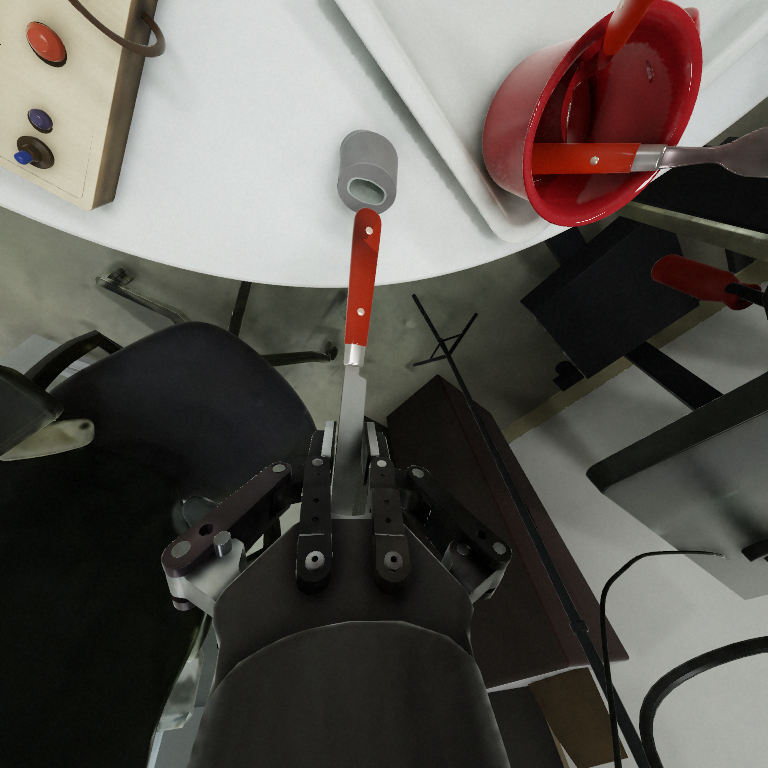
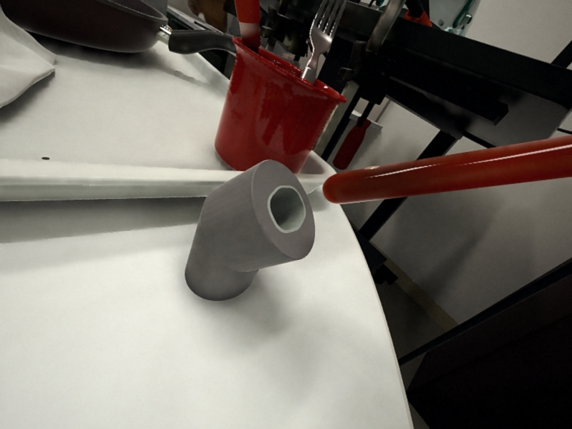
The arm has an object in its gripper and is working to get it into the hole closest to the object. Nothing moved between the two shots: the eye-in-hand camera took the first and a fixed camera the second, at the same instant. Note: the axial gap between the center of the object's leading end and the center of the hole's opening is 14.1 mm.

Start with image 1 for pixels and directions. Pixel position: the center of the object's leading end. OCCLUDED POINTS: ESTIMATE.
(369, 209)
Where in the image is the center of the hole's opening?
(367, 191)
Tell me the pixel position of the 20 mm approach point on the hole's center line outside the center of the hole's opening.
(364, 216)
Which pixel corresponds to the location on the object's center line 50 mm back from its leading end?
(361, 287)
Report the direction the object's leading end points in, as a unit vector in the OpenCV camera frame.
[0.10, -0.99, 0.04]
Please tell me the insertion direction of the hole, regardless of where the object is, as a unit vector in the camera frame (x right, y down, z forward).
[0.06, -0.96, 0.28]
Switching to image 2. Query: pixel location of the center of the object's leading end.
(323, 190)
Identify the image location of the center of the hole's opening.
(289, 207)
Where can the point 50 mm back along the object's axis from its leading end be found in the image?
(519, 162)
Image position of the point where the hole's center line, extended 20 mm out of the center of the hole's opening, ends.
(339, 188)
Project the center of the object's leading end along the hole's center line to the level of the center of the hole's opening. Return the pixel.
(290, 203)
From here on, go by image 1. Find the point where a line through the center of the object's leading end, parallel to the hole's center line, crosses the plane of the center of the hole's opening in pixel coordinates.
(370, 191)
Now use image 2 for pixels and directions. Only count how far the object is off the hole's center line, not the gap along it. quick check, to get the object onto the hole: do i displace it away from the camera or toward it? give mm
toward the camera, 2.0 mm
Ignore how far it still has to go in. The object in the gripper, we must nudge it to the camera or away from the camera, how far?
To the camera, 2.0 mm.
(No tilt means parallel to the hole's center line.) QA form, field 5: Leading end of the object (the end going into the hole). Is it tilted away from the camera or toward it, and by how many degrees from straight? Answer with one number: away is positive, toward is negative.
-4.9°
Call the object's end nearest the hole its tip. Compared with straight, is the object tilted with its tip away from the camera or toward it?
It's tilted with its tip toward the camera.
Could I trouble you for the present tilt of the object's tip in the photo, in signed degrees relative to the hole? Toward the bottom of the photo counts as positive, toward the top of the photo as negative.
-13.5°
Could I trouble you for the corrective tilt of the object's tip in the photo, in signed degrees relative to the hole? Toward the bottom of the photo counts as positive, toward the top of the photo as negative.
+13.5°
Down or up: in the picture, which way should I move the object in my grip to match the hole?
down
